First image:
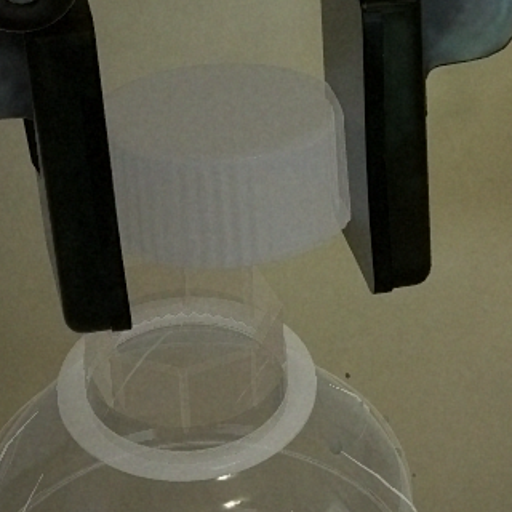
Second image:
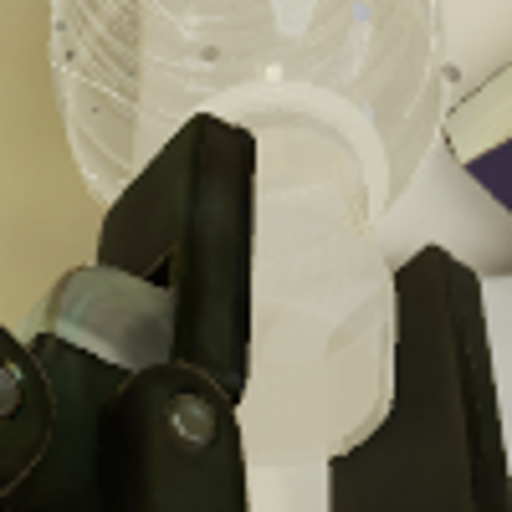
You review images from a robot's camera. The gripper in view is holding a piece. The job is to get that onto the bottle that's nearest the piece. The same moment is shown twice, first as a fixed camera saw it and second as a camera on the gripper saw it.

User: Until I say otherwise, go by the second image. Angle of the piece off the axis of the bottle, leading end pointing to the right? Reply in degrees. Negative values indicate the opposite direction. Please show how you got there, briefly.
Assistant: Leading end at [269, 292]
10 mm back along its center line: [263, 364]
If it were straight, that would be at [277, 350]
The difference has a component of 16.4 px to the left
At about 9.14 px/mm, that's 16.4 / 9.14 = 1.8 mm
Its tail end leans asin(1.8 / 10) = 10° that way, so its leading end points to the right
Final answer: 10
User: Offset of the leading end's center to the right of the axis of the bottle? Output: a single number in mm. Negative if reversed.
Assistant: -2.2
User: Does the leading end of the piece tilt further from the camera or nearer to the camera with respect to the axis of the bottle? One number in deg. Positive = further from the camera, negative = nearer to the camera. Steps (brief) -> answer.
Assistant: Leading end at [269, 292]
10 mm back along its center line: [263, 364]
If it were straight, that would be at [277, 350]
The difference has a component of 13.2 px further from the camera
At about 7.31 px/mm, that's 13.2 / 7.31 = 1.8 mm
Its tail end leans asin(1.8 / 10) = 10° that way, so its leading end points nearer to the camera
Final answer: -10
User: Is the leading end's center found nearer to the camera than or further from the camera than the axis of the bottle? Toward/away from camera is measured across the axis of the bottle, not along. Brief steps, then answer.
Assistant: The second image: leading end at [269, 292], bottle at [281, 243]
The first image: leading end at [227, 213], bottle at [183, 308]
Let g be the gap along the axis, d the offset away from the second image's camera, and s the offset to the right in the second image
s ≈ -2.2 mm
In the second image it looks 5.1 mm out along the axis: 0.6 g + 0.8 d + 0.01 s = 5.1
In the first image it looks 5.7 mm across the axis (right is positive): -0.78 d - 0.63 s = 5.7
Solving: g = 15.9 mm, d = -5.5 mm
Final answer: nearer
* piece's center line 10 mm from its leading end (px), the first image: [221, 133]
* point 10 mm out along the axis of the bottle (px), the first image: [179, 245]
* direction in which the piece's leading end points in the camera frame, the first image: [-0.01, 0.87, 0.49]
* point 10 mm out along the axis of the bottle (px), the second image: [289, 294]
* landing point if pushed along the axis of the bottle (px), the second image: [258, 210]
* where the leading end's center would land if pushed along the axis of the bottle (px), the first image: [231, 315]
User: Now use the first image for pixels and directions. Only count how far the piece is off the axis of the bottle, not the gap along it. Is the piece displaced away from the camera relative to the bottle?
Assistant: No
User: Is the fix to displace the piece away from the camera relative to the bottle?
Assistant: Yes
